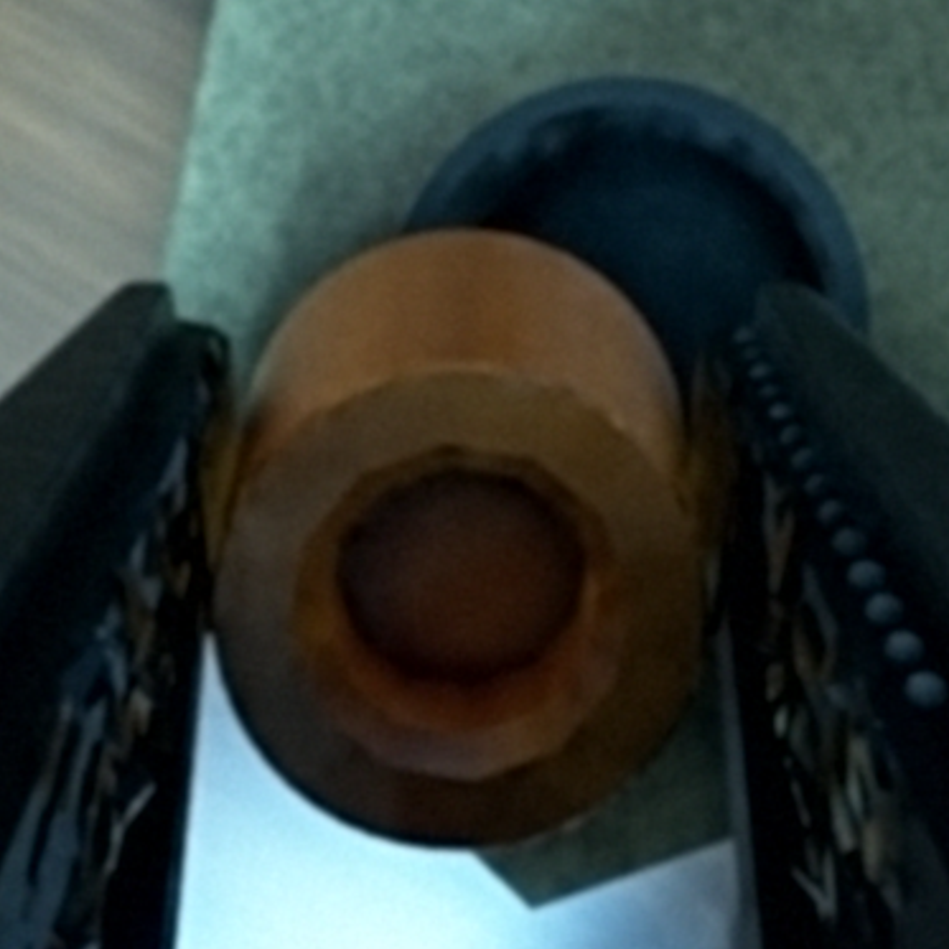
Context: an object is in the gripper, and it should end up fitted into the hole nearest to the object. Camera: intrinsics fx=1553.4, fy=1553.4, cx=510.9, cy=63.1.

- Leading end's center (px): (463, 448)
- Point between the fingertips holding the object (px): (464, 357)
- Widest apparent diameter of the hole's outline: 433 px
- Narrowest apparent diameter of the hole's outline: 425 px
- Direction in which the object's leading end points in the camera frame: [-0.03, -0.04, 1.00]
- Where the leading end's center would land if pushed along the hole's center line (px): (479, 444)
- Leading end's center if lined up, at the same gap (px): (614, 309)
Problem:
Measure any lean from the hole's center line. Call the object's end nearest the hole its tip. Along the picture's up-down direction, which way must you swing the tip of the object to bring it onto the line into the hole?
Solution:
Downward
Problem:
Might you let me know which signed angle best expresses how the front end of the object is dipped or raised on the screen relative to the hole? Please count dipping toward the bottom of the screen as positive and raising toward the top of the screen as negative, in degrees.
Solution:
-14.0°
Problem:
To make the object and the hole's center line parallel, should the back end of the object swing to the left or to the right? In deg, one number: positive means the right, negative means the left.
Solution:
-9.3
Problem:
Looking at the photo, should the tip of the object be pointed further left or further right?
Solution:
It should be pointed further right.
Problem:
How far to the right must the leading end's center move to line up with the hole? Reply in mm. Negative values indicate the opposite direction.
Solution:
10.4
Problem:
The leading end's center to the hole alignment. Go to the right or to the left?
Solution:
Right
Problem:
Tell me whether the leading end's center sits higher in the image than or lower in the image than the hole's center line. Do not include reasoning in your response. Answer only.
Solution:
Lower
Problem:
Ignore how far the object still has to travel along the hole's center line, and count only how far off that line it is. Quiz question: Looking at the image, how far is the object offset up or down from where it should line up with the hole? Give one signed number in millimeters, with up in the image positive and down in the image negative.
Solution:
-9.3 mm
